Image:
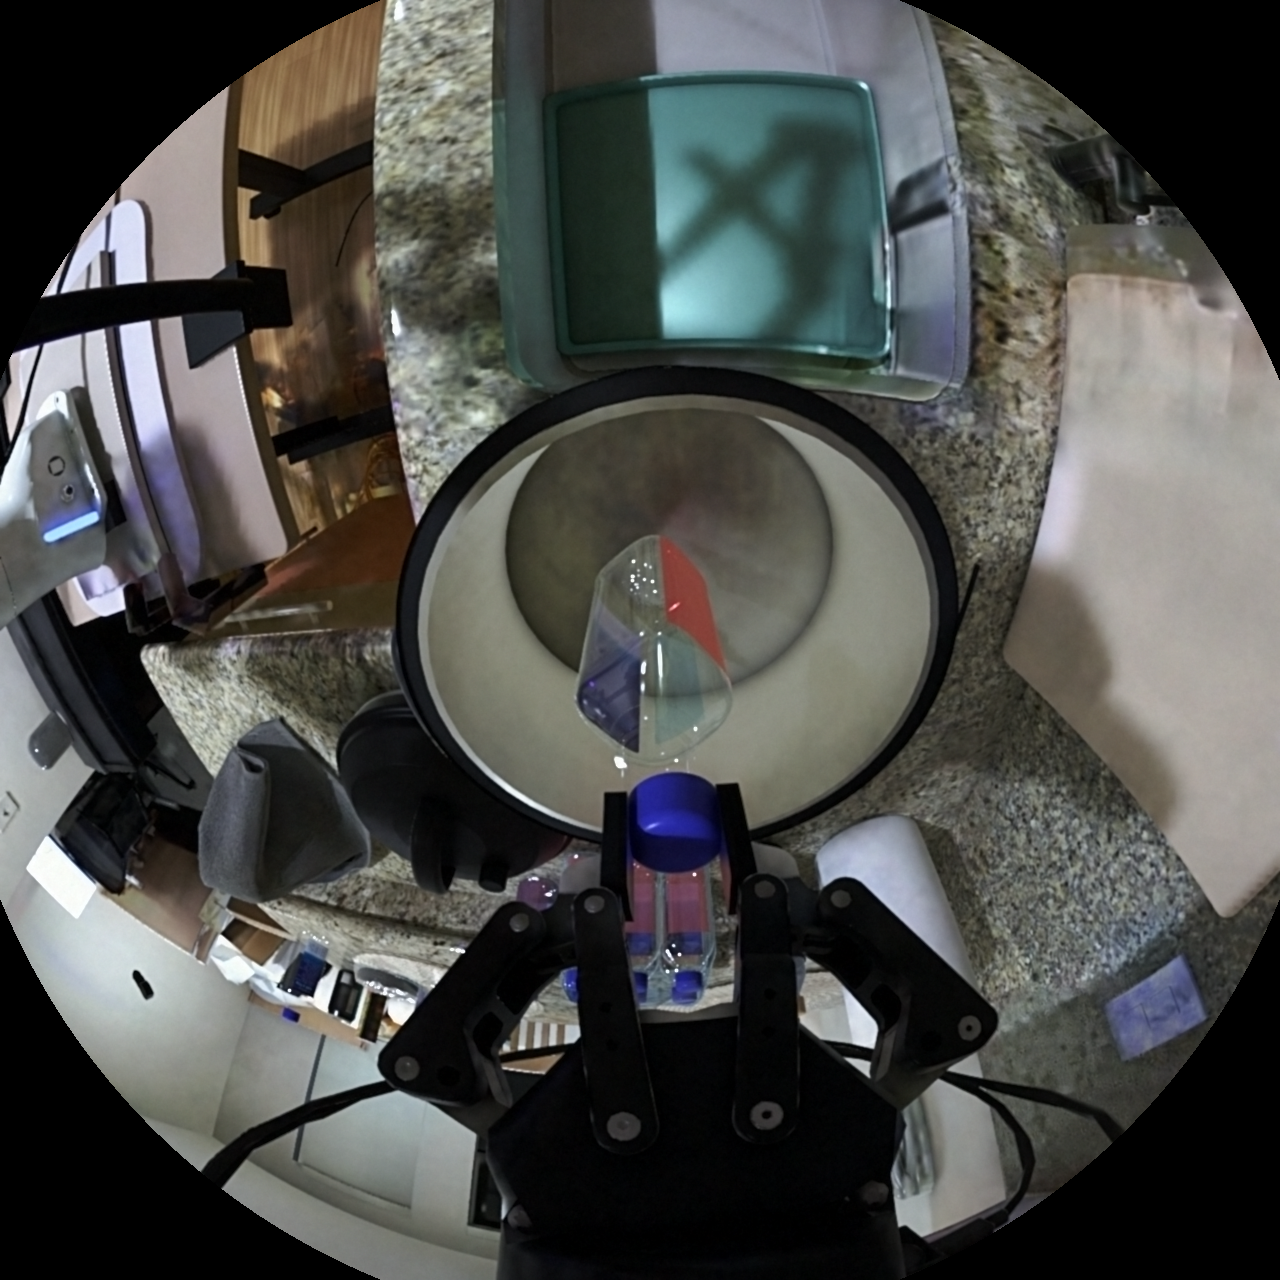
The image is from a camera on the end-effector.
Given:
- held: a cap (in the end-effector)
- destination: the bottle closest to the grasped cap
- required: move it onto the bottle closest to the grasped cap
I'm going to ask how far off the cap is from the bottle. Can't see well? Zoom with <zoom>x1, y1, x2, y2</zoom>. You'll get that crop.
<zoom>570, 680, 790, 900</zoom>
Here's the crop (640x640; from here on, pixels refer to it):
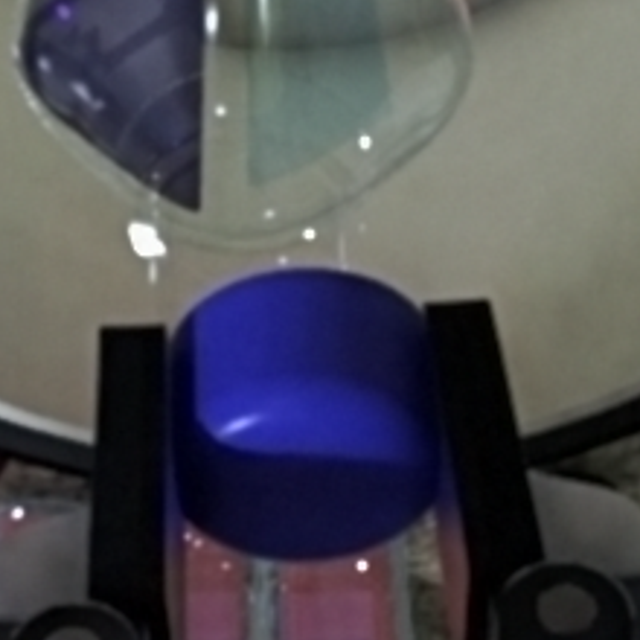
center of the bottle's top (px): (249, 298)
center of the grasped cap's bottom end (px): (302, 363)
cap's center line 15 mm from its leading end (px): (306, 462)
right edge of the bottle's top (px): (350, 294)
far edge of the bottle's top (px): (253, 359)
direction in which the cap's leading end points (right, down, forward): [0.02, -0.46, 0.89]
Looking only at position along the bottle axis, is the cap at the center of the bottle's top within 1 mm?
no
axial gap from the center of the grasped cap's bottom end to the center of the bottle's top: 16.7 mm
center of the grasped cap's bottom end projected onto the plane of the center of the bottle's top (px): (296, 257)
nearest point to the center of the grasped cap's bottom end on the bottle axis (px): (252, 403)
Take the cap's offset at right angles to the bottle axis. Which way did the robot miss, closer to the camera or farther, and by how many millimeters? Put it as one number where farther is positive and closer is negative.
-7.7 mm
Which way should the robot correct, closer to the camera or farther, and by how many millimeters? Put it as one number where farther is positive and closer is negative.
+7.7 mm
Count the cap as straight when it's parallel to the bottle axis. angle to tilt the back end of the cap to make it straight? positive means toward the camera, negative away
-6°
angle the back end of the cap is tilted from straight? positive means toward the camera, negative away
+6°
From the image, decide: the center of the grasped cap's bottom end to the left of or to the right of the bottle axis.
right
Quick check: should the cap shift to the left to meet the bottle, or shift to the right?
It should shift to the left.
